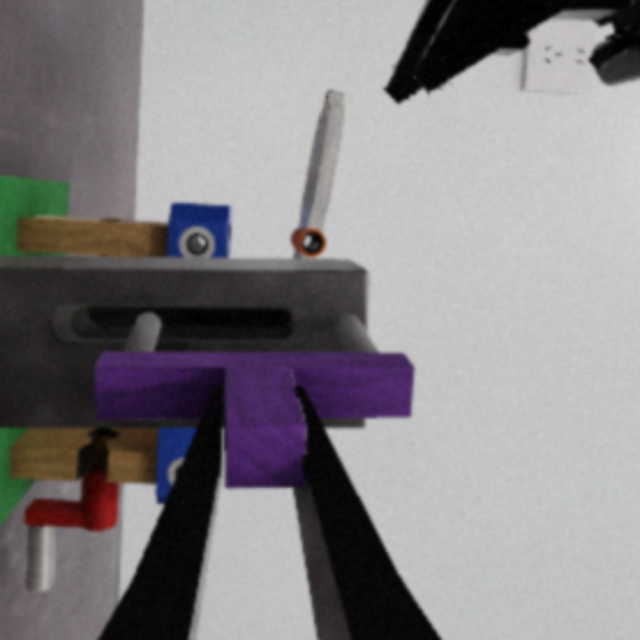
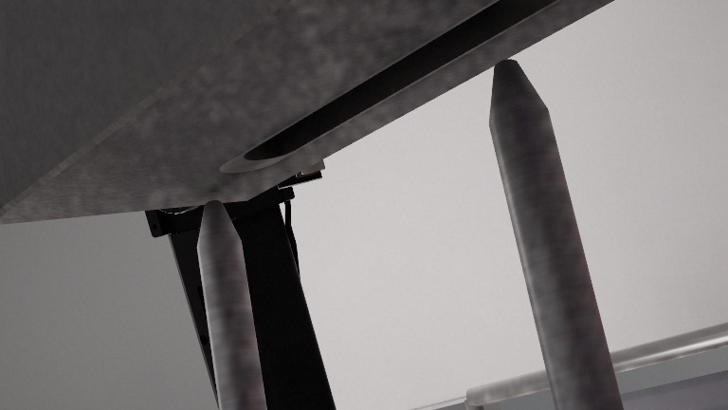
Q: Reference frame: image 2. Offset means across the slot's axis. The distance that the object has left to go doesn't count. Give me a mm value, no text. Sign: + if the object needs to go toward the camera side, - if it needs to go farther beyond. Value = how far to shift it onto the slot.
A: 13
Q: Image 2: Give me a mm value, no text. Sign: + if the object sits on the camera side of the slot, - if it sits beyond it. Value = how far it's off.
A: -13
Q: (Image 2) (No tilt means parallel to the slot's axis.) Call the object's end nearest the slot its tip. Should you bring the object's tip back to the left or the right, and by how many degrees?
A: The left, 7°
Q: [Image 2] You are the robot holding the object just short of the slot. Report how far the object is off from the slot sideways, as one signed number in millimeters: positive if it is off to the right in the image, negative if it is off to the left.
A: -14 mm
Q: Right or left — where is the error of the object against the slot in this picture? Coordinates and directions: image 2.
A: Left
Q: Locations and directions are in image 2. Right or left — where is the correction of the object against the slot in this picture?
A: Right
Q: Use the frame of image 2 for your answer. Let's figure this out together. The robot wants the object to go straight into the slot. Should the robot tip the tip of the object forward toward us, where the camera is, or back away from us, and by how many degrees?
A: Forward toward us, 5 degrees.
